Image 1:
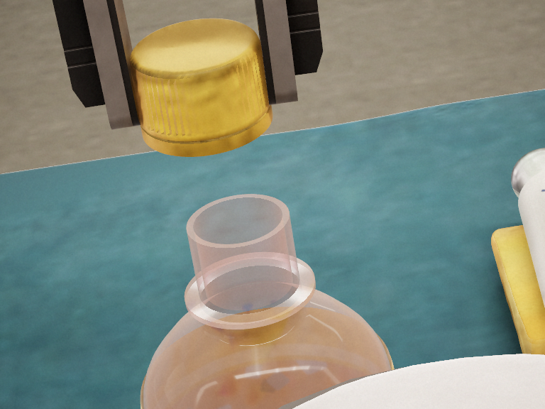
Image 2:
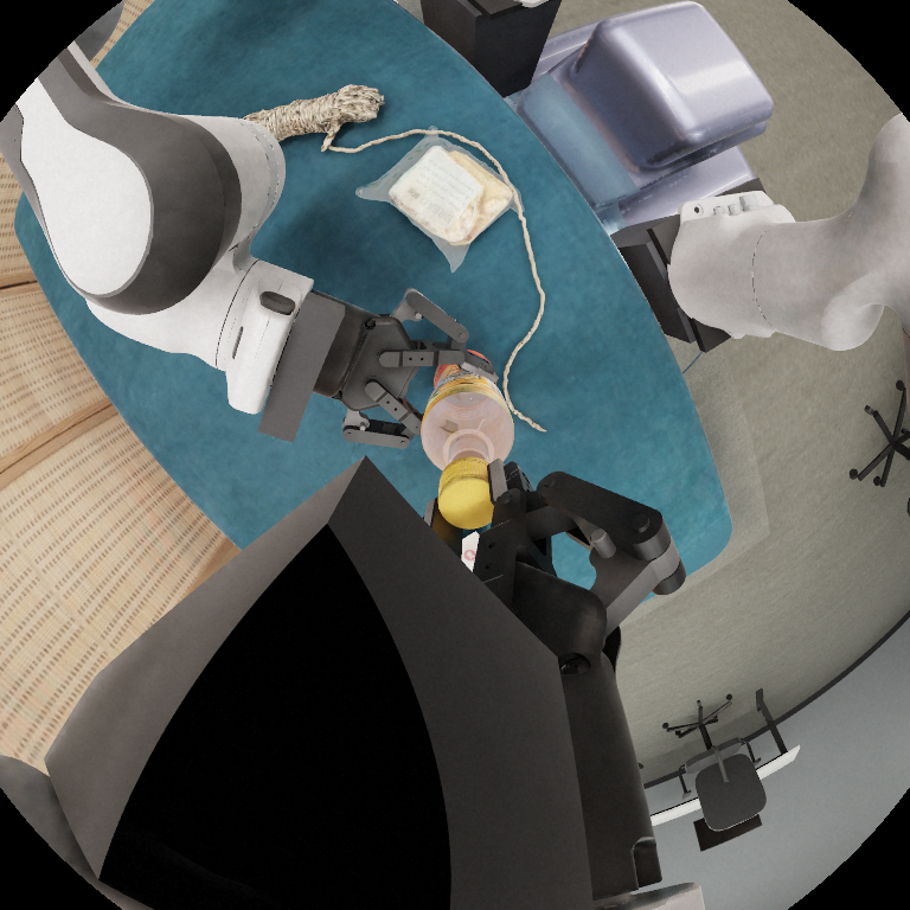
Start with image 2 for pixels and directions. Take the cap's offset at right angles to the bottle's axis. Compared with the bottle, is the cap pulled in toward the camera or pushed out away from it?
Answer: Pulled in

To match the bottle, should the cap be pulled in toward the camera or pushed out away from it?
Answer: Pushed out

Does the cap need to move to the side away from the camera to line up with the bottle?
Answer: Yes
